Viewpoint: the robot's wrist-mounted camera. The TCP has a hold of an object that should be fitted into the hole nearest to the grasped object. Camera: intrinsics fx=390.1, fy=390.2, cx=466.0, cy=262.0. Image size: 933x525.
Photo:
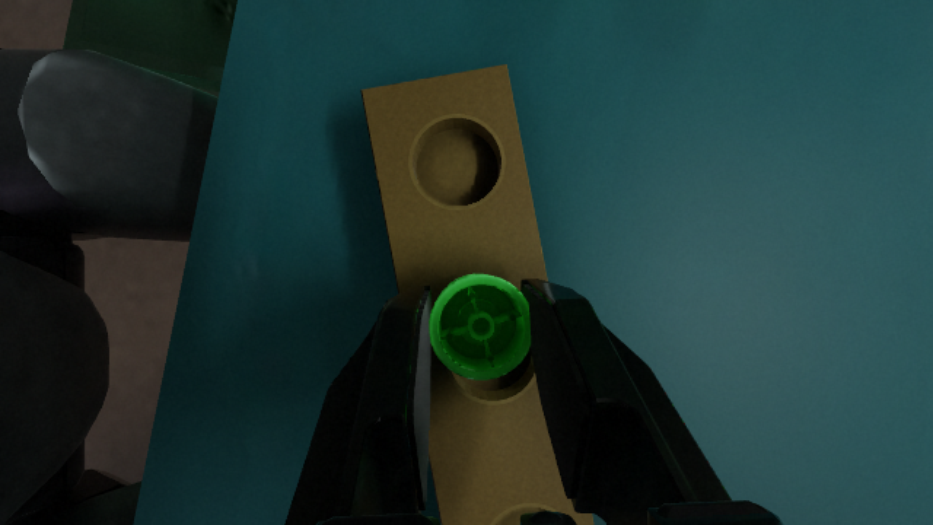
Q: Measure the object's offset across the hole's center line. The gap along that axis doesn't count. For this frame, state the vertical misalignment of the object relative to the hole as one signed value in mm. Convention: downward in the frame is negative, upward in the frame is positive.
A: +11.9 mm

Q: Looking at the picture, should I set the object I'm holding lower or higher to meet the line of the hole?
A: lower
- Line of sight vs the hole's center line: 14°
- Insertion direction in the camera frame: [-0.02, 0.02, 1.00]
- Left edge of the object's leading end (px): (432, 319)
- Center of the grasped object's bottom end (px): (478, 319)
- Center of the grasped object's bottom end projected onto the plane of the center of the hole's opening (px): (477, 316)

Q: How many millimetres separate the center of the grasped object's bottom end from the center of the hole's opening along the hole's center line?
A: Can't tell exactly from nearly end-on: probably 0 to 13 mm. A look from the side would help.
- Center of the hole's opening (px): (493, 355)
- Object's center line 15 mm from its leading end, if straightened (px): (480, 326)
